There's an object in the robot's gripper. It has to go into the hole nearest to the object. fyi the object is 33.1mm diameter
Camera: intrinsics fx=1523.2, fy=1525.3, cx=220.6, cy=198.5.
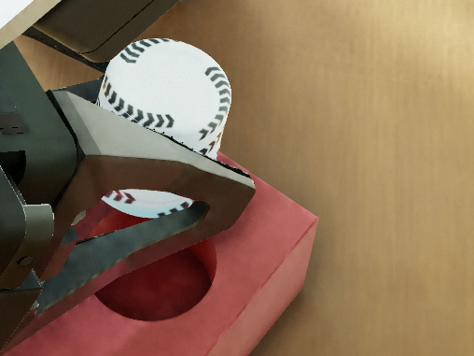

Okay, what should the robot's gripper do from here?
Tilt the object's top 10° left and 9° toward the camera, pivoting on its bottom. Move the object 2.1 mm right and 22.3 mm toward the camera. Then slide it straight in.
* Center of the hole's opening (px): (150, 260)
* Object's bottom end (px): (144, 169)
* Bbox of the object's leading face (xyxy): [81, 121, 205, 220]
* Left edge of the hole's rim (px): (83, 258)
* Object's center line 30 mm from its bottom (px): (166, 93)
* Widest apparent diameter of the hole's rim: 134 px
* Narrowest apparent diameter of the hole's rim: 119 px
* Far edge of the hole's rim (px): (151, 201)
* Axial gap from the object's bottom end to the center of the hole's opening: 7.0 mm
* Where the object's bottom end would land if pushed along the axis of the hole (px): (144, 183)
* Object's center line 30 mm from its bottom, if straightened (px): (145, 107)
